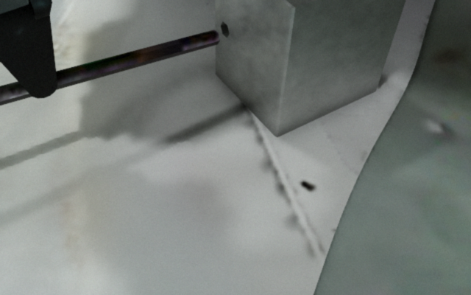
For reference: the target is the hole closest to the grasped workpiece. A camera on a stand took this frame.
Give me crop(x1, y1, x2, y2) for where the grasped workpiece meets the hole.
crop(140, 0, 250, 110)
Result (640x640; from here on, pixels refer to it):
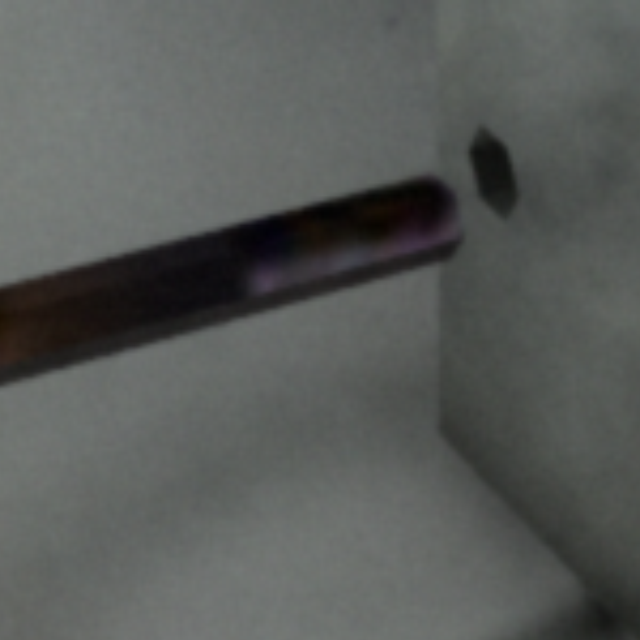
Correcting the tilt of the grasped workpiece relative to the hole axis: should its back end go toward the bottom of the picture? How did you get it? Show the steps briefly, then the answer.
Leading end at (442, 215)
20 mm back along its center line: (164, 291)
If it were straight, that would be at (164, 311)
The difference has a component of 18.7 px toward the top of the picture
At about 16.88 px/mm, that's 18.7 / 16.88 = 1.1 mm
Its back end leans asin(1.1 / 20) = 3° that way, so its leading end points toward the bottom of the picture
Answer: Yes
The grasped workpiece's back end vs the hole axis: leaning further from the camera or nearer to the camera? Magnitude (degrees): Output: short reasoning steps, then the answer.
If it were straight, the grasped workpiece would be seen about 65° from end-on
It's seen about 62° from end-on
Its back end leans 65 - 62 = 3° nearer to the camera, so its leading end points further from the camera
Answer: Nearer, 3°
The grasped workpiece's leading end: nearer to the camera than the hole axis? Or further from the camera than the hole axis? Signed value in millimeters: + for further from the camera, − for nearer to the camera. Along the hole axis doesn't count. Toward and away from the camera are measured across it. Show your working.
Leading end at (442, 215), hole at (493, 173)
Gap along the axis ≈ 4.1 mm
Pushed straight in, it lands at (496, 197)
Its miss has a component of 4.9 px further from the camera
Scale that way ≈ 6.95 px/mm
Offset = 4.9 / 6.95 = 0.7 mm
Answer: 0.7
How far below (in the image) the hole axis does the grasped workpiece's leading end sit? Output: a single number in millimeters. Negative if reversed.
1.5
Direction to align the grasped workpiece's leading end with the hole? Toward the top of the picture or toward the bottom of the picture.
Up
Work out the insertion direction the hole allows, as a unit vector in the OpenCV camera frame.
[0.84, -0.38, 0.39]
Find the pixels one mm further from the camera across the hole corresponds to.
7.0
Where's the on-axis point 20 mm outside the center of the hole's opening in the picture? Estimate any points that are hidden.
(219, 266)
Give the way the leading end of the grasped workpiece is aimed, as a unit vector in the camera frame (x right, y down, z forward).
[0.83, -0.34, 0.44]
